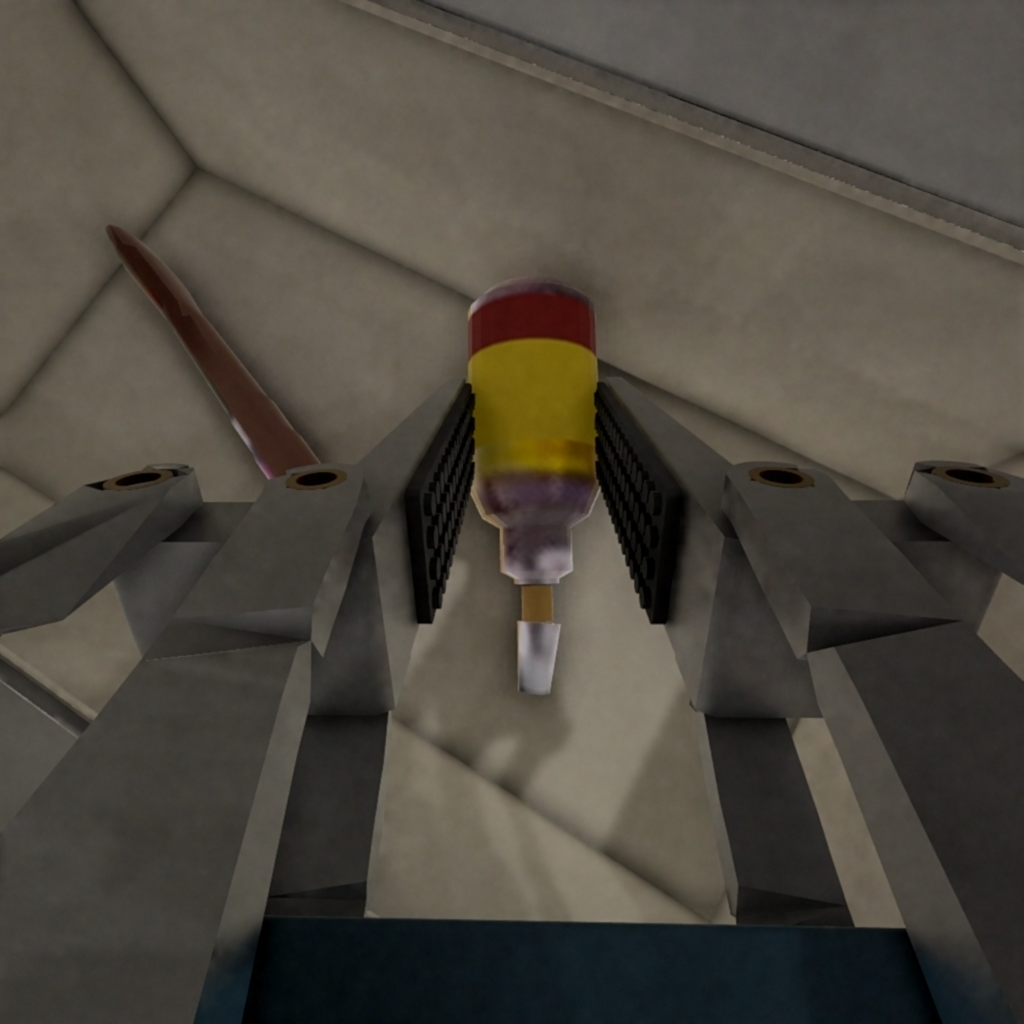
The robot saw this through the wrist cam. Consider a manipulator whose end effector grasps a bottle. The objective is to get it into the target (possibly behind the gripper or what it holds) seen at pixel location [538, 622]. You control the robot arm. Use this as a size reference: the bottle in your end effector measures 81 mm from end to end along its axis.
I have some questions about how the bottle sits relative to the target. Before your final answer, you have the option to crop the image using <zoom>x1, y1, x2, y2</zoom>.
<zoom>440, 490, 600, 650</zoom>
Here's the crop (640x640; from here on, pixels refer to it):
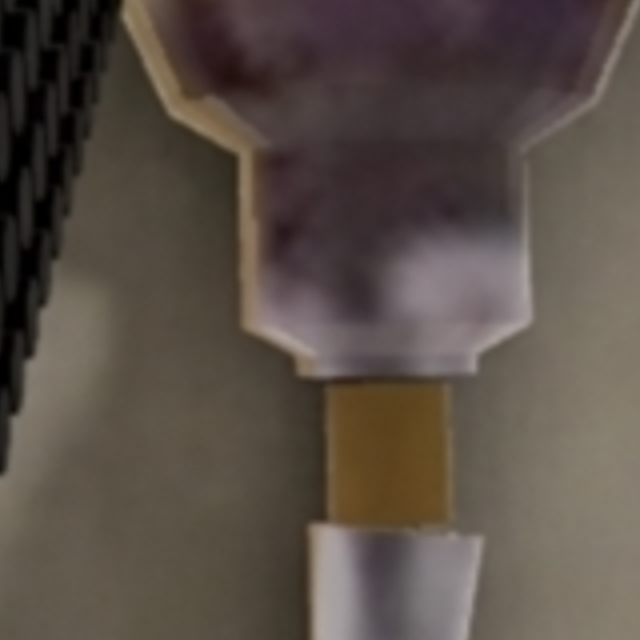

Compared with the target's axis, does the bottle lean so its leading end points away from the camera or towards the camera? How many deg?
away, 4°

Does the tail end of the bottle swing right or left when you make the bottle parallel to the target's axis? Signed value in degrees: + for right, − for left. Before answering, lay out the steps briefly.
Leading end at [390, 522]
30 mm back along its center line: [380, 29]
If it were straight, that would be at [428, 36]
The difference has a component of 47.5 px left
At about 16.05 px/mm, that's 47.5 / 16.05 = 3.0 mm
Its tail end leans asin(3.0 / 30) = 6° that way, so its leading end points right
=> +6

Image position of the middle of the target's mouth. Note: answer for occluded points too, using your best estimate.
[395, 531]

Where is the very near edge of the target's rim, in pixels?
[395, 532]

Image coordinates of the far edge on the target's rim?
[395, 529]

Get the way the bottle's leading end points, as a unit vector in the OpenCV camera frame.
[0.02, 0.99, -0.12]

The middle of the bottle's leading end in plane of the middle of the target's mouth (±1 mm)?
yes

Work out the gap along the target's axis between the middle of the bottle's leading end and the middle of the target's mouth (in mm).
0.6 mm

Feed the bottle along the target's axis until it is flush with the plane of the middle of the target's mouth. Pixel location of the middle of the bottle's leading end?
[390, 531]
